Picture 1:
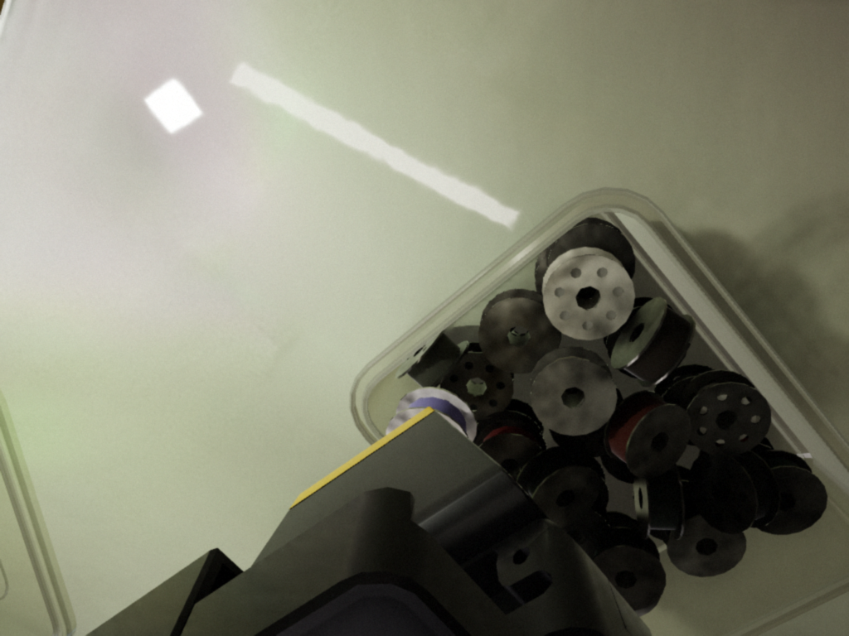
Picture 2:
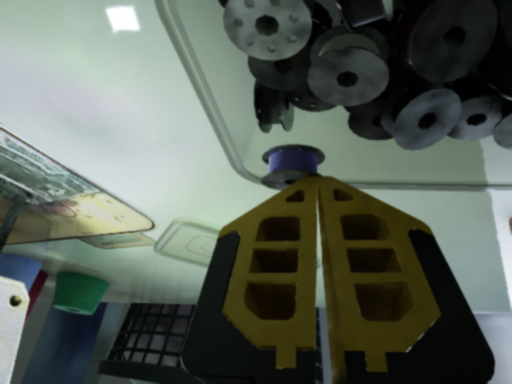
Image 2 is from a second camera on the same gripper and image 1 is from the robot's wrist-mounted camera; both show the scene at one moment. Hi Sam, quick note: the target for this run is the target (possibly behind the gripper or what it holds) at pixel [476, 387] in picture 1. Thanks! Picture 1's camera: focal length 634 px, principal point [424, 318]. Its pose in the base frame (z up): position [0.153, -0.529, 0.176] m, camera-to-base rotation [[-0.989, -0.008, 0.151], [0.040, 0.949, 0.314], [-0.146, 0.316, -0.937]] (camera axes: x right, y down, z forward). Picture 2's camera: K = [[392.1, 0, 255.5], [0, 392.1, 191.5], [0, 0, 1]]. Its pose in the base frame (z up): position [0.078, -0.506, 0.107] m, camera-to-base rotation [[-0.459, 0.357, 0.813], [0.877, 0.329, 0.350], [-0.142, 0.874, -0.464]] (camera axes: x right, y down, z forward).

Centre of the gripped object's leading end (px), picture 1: [436, 421]
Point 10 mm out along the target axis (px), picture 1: [473, 402]
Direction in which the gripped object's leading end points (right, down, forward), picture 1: [0.26, -0.48, 0.84]
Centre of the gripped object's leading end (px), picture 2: [293, 156]
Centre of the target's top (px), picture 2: [314, 91]
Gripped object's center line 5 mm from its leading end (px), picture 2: [293, 171]
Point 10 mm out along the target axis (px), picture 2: [312, 114]
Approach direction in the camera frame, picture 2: [0.14, -0.87, 0.46]
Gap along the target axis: 23 mm
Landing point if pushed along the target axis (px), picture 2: [299, 104]
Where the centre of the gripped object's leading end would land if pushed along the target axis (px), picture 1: [446, 384]
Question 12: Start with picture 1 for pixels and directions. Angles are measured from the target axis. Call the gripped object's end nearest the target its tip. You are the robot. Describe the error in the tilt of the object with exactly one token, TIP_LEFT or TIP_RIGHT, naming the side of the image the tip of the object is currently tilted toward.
TIP_RIGHT
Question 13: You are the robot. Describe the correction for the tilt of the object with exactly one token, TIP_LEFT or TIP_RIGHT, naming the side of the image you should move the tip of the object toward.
TIP_LEFT
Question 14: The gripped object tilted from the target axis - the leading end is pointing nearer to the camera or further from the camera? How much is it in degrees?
12° nearer
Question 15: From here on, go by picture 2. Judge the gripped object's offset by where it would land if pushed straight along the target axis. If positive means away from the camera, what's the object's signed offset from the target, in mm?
+7 mm
